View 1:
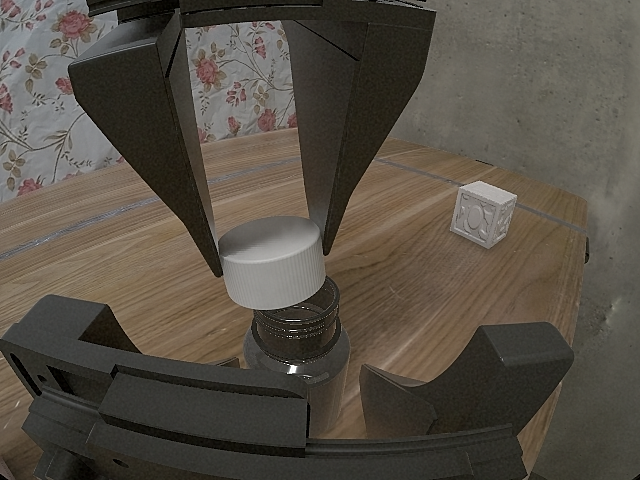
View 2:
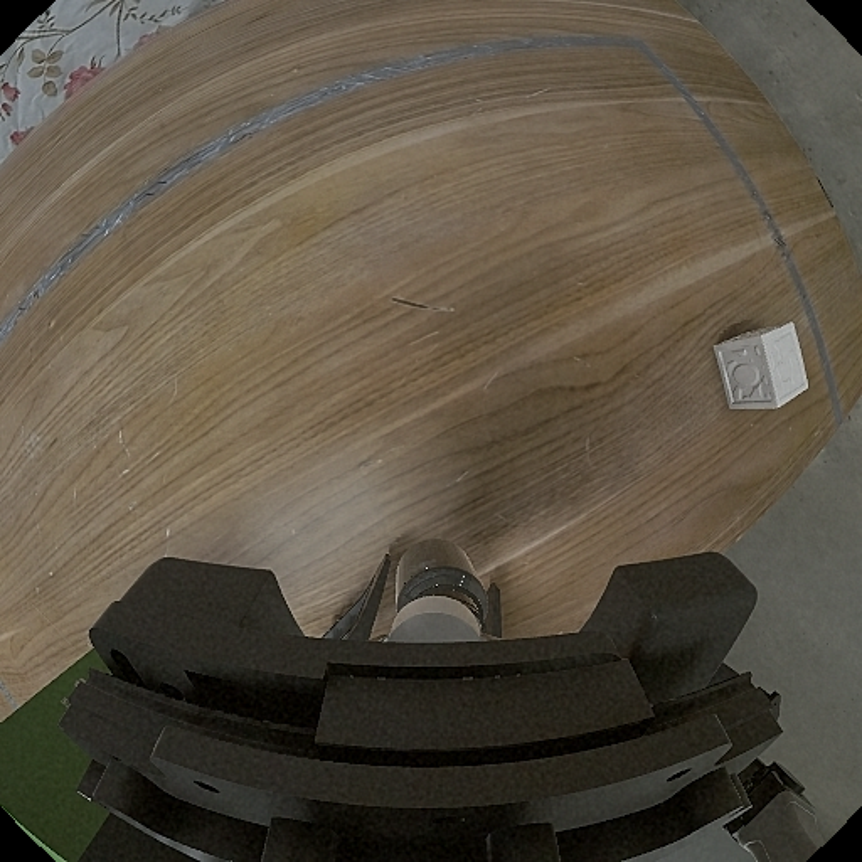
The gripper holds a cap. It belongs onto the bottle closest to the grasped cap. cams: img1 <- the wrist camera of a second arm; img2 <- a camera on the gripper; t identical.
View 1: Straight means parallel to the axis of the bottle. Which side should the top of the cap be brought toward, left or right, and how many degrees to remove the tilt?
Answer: Right, 8°
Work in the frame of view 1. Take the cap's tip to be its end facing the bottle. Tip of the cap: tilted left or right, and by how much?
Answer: Right by 8°
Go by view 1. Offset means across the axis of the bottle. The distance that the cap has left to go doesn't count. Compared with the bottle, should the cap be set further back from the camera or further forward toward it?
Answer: Further forward
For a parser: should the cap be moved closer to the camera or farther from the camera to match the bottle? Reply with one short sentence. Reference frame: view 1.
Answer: It should be moved closer to the camera.
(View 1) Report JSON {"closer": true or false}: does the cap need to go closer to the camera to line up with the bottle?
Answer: {"closer": true}
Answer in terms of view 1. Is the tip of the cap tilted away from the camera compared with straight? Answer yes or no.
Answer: no
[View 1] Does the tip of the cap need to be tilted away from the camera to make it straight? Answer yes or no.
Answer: yes
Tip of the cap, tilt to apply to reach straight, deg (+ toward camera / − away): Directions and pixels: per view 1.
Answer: -4°
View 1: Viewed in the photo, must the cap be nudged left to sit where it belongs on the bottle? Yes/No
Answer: No
